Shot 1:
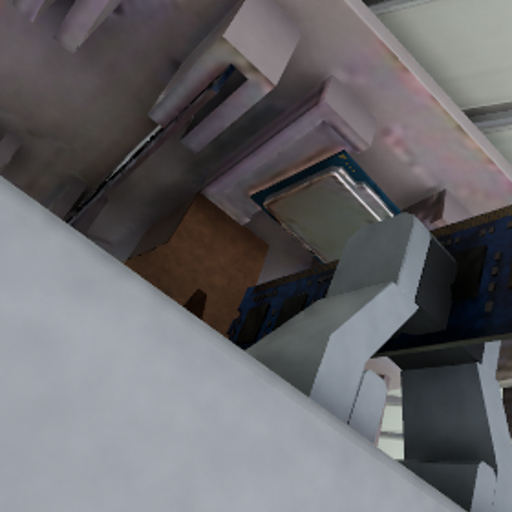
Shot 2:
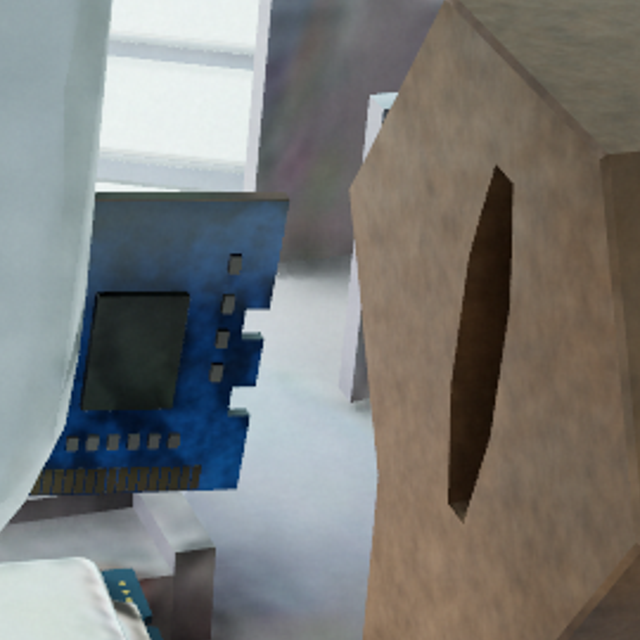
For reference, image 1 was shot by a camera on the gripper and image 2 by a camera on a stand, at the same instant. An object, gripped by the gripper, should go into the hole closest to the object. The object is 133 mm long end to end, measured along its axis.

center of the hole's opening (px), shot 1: (180, 338)
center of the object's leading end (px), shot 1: (229, 332)
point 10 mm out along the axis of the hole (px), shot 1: (198, 330)
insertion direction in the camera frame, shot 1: [-0.65, 0.30, 0.70]
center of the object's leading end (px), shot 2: (260, 345)
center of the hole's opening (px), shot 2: (479, 350)
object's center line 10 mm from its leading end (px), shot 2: (154, 346)
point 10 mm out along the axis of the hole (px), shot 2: (377, 362)
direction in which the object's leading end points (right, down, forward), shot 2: [0.94, -0.03, 0.34]
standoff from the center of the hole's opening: 19 mm
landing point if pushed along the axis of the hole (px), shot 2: (458, 321)
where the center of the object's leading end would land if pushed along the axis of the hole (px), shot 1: (193, 347)

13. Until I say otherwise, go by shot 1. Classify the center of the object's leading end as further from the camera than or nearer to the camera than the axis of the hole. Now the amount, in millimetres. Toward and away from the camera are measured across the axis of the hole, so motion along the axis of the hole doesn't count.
3 mm further

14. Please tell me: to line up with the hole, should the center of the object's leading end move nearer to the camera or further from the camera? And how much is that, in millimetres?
3 mm nearer

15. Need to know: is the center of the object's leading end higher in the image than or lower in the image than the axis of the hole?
lower

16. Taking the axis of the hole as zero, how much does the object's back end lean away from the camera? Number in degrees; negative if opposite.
-1.6

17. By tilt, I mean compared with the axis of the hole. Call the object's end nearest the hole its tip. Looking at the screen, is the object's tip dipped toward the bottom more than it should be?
No

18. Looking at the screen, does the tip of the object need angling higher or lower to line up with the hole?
Lower

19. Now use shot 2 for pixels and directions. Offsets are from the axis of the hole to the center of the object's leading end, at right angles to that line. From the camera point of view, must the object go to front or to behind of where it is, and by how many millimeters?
To front, 4 mm

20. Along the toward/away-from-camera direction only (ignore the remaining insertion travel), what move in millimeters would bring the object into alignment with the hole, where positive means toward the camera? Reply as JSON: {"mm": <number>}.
{"mm": 4}
